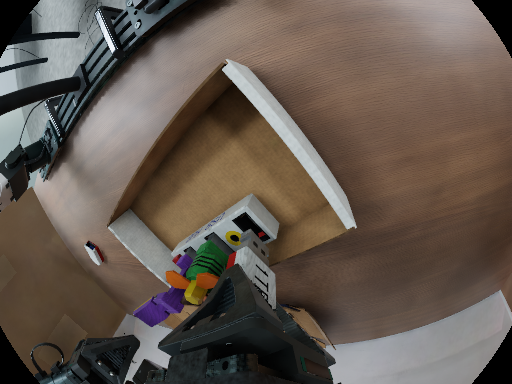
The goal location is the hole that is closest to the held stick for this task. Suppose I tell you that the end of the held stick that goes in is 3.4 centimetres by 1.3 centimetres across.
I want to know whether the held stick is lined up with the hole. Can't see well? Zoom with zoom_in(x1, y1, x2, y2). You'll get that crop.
zoom_in(200, 190, 320, 310)
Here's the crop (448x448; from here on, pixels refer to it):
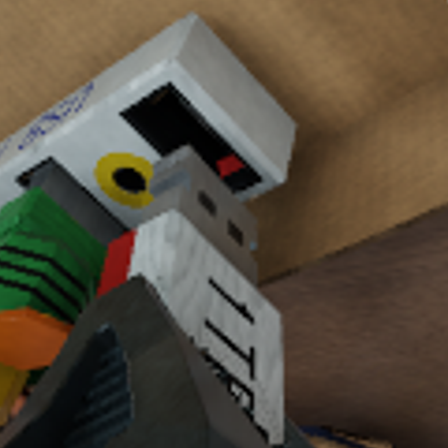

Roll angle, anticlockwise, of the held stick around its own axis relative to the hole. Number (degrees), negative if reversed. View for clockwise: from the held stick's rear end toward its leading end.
-4

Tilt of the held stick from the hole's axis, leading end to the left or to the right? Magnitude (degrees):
Left, 8°

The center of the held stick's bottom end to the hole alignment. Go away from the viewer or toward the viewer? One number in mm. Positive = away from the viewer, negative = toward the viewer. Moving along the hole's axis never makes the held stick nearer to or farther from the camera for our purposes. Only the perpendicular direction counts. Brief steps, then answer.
Leading end at [206, 189], hole at [191, 147]
Gap along the axis ≈ 9.9 mm
Pushed straight in, it lands at [213, 167]
Its miss has a component of 11.7 px away from the viewer
Scale that way ≈ 2.43 px/mm
Offset = 11.7 / 2.43 = 4.8 mm
So: -4.8

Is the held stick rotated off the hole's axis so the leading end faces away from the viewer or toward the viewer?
Away

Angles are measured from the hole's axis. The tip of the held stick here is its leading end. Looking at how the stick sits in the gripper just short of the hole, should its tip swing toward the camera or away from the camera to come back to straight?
Its tip should swing 8° toward the camera.
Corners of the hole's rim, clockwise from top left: [126, 115], [169, 88], [255, 178], [211, 199]
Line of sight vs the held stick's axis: 38°
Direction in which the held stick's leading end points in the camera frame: [0.05, -0.40, 0.92]
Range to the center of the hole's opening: 22.3 cm
